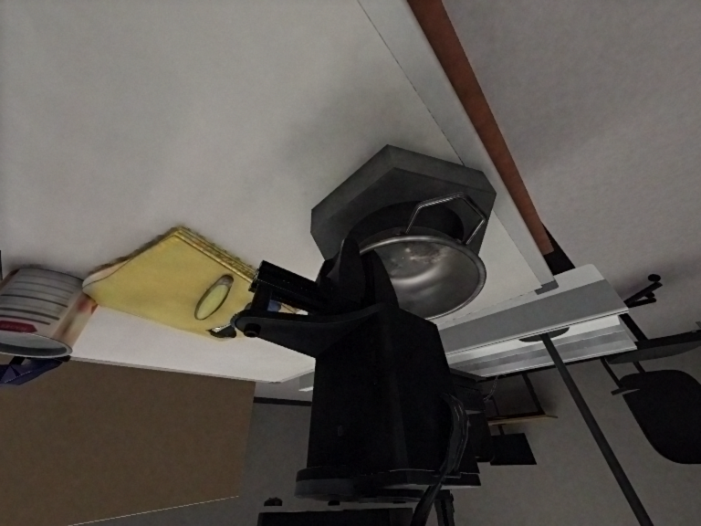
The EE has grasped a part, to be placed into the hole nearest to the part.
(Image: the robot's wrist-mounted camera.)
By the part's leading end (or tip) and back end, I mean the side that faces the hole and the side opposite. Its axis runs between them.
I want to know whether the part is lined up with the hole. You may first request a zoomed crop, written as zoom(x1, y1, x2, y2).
zoom(310, 130, 530, 350)
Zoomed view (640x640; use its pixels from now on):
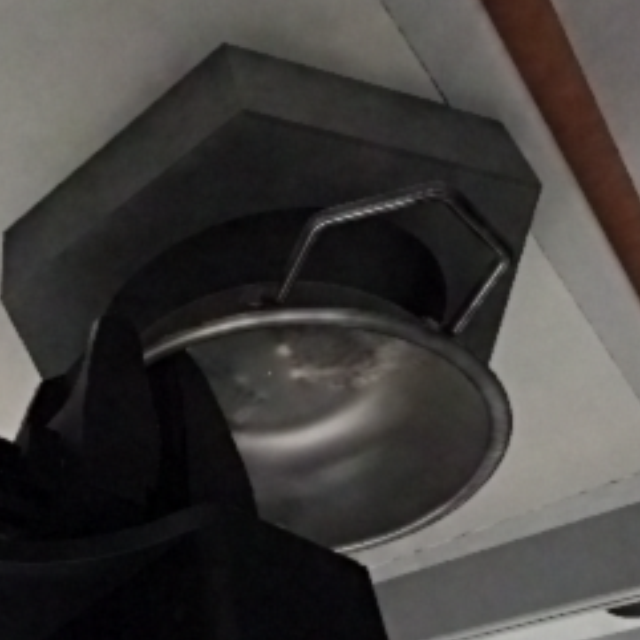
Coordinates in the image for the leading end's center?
[266, 371]
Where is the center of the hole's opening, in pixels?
[267, 344]
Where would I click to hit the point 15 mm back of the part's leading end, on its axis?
[272, 417]
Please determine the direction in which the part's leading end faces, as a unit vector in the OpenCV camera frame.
[0.04, -0.77, 0.64]
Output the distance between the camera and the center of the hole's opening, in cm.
18.9 cm
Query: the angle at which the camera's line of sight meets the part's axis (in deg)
49
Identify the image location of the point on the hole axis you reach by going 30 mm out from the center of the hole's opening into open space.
[291, 443]
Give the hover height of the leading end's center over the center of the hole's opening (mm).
5
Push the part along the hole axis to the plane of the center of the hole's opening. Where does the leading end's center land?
[263, 357]
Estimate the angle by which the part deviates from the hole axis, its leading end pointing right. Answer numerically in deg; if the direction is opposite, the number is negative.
5
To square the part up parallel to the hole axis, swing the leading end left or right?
left
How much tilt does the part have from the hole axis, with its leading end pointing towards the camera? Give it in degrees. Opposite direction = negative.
-5
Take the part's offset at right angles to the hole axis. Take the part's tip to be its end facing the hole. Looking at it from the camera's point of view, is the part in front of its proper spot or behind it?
behind
